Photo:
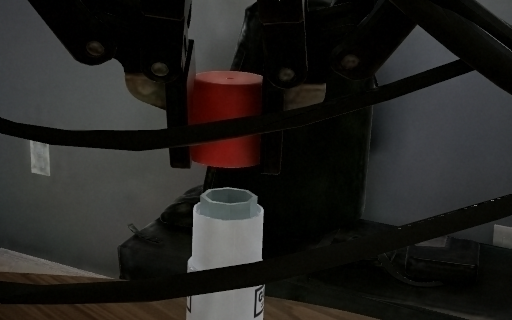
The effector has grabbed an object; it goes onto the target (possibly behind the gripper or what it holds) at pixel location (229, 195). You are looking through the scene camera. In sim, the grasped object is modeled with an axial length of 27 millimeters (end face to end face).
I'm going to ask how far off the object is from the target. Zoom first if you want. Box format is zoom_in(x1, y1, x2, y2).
zoom_in(160, 100, 340, 280)
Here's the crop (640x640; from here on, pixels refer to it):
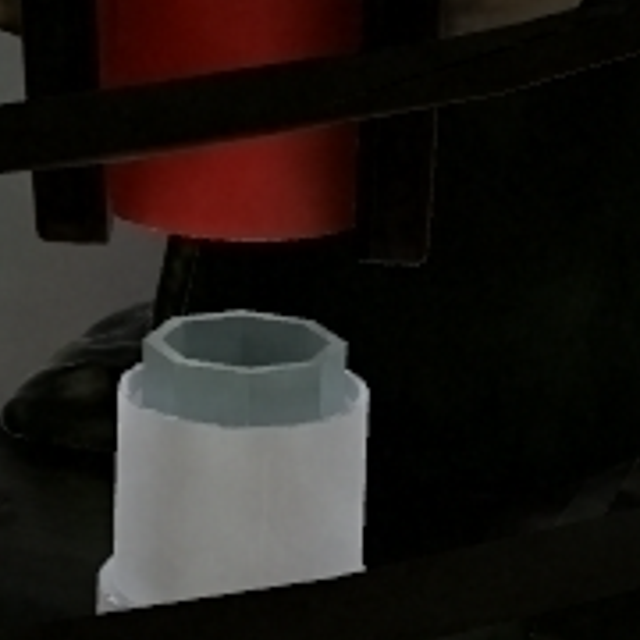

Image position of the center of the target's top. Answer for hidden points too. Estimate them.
(245, 340)

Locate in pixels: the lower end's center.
(239, 200)

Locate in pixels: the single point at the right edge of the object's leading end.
(381, 205)

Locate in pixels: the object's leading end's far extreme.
(241, 163)

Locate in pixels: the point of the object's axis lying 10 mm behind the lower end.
(243, 96)

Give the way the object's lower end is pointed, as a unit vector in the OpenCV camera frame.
[-0.04, 0.96, 0.28]

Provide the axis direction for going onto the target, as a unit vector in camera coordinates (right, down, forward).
[-0.04, 0.96, 0.27]

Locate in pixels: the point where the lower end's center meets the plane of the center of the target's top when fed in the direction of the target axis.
(235, 332)

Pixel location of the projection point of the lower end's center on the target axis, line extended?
(250, 208)

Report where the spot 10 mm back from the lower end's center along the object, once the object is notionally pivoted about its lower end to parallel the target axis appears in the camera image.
(243, 96)

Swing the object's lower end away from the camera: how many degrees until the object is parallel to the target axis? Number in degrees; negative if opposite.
-0.3

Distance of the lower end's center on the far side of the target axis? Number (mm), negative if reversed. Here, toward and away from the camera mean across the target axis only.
2

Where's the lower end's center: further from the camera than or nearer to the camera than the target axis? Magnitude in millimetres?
2 mm further

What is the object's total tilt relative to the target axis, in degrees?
0.3
